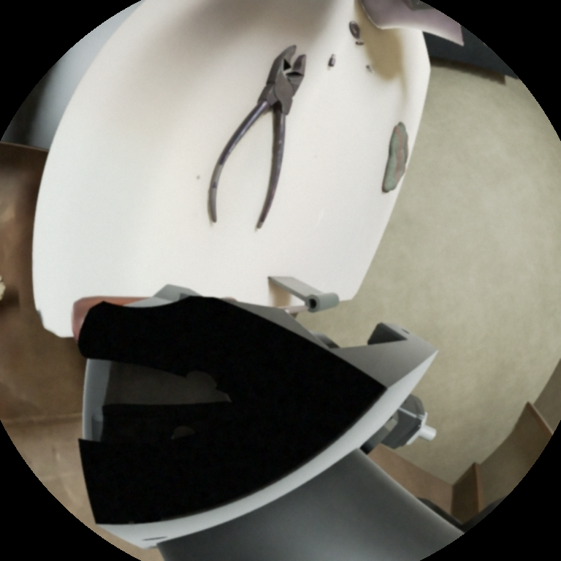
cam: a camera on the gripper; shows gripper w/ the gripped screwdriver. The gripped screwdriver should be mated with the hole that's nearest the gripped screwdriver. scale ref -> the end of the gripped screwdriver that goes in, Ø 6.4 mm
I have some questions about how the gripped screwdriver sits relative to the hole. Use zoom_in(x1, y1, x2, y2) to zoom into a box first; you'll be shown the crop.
zoom_in(240, 250, 340, 350)
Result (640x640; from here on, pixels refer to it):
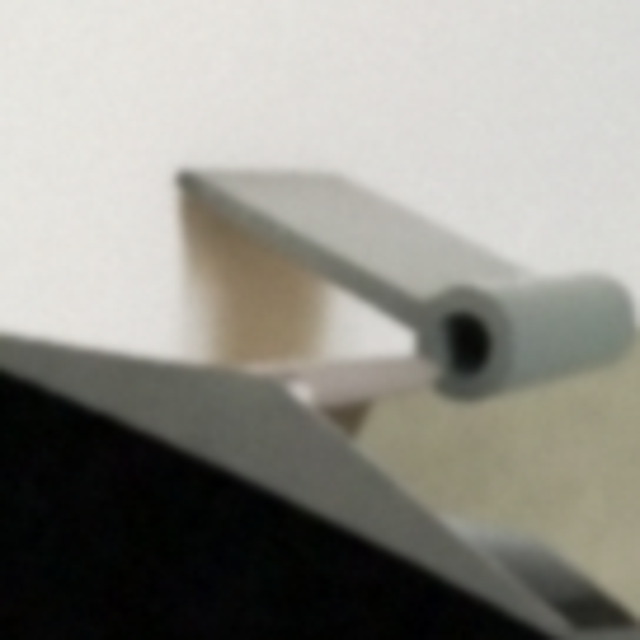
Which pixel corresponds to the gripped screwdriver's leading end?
(437,371)
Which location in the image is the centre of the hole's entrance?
(462,343)
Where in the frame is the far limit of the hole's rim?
(433,349)
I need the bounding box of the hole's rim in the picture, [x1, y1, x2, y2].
[433, 310, 491, 377]
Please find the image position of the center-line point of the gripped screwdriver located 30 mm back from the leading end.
(330,382)
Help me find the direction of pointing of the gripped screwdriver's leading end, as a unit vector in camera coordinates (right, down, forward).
[0.59, 0.05, 0.81]
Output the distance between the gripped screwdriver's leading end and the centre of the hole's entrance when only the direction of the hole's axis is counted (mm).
0 mm
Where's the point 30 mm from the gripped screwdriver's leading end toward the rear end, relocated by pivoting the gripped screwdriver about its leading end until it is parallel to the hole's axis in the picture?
(325,393)
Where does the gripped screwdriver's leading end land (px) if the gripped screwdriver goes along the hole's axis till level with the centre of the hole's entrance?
(438,371)
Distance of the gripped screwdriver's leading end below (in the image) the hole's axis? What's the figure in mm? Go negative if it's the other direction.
3
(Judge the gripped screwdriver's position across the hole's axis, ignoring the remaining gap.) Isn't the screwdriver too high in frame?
No
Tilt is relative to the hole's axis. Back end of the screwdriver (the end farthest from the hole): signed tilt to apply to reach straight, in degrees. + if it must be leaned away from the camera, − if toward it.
2°
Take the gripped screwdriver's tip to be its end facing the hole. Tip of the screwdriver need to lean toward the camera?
Yes
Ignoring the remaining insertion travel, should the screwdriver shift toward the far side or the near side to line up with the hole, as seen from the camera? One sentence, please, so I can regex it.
It should shift toward the near side.
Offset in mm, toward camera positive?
-5 mm
